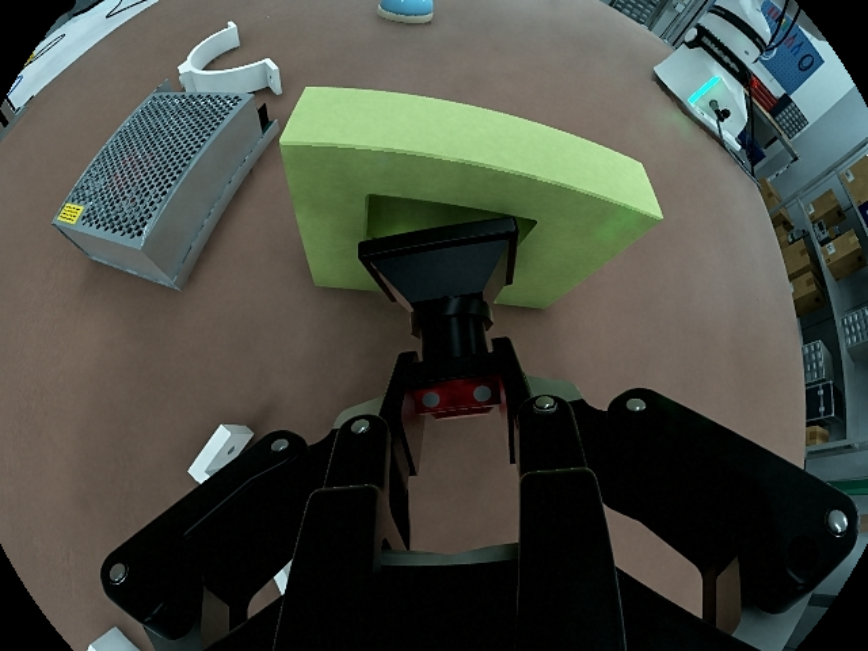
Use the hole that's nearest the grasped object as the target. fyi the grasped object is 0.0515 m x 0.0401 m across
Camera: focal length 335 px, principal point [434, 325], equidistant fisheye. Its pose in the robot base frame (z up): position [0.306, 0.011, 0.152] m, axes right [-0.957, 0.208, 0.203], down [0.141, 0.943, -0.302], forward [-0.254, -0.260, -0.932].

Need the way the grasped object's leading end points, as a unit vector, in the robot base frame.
[-0.12, -0.99, -0.03]

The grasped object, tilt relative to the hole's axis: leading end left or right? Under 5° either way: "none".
Left

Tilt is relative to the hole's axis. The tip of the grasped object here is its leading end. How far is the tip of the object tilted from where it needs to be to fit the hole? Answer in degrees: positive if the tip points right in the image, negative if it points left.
-7°

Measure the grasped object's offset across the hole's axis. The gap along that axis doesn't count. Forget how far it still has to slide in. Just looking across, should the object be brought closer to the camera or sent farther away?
closer

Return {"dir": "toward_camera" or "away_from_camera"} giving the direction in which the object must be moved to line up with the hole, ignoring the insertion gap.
{"dir": "toward_camera"}

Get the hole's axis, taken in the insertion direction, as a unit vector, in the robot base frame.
[-0.23, -0.97, 0.00]

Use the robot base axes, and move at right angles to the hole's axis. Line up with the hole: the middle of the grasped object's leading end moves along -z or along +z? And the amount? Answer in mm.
+z, 3 mm

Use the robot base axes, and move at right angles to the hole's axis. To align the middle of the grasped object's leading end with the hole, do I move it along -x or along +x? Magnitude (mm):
+x, 1 mm

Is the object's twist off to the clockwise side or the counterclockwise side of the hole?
counterclockwise

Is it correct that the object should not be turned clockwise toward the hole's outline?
No
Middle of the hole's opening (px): [441, 242]
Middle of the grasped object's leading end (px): [443, 256]
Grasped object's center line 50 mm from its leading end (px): [459, 394]
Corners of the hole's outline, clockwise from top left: [365, 193], [539, 221], [492, 277], [362, 263]
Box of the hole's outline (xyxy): [362, 193, 539, 277]
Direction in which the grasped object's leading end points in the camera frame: [-0.10, -0.94, 0.32]
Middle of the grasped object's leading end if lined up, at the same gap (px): [441, 252]
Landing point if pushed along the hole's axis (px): [443, 246]
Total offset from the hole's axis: 3 mm
